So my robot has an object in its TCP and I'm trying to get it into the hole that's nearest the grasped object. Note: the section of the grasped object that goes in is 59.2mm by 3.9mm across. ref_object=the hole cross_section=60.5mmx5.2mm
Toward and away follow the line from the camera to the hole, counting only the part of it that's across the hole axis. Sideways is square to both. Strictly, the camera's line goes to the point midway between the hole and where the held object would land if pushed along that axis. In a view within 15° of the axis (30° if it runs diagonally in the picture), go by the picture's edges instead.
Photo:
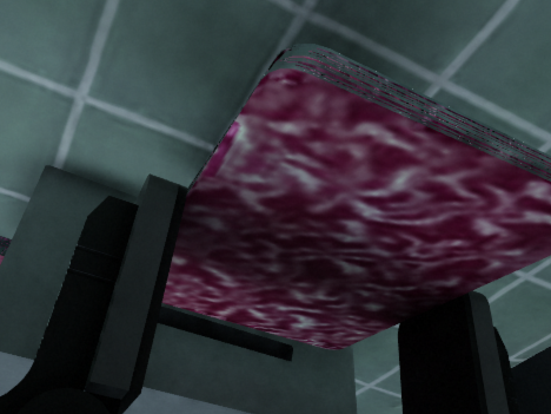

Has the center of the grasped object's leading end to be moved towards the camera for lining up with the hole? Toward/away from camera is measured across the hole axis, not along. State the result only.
No
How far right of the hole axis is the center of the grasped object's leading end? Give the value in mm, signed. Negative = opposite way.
6
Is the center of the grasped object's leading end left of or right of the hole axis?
Right
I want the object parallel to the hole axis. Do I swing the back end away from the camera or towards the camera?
Away
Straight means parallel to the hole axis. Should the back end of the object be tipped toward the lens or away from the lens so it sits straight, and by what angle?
Away from the lens, 11.9°
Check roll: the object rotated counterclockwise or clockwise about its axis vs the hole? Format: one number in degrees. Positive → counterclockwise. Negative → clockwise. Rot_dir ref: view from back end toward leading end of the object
-0.3
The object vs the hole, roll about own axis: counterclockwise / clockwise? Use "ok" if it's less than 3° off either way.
ok
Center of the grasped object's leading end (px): [236, 316]
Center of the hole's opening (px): [198, 325]
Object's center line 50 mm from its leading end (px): [335, 243]
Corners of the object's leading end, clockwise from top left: [135, 279], [330, 336], [329, 350], [130, 294]
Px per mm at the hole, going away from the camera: 3.1
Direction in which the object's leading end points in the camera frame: [-0.44, 0.43, 0.79]
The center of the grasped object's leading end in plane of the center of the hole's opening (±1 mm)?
No
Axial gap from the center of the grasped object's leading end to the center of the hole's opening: 16 mm
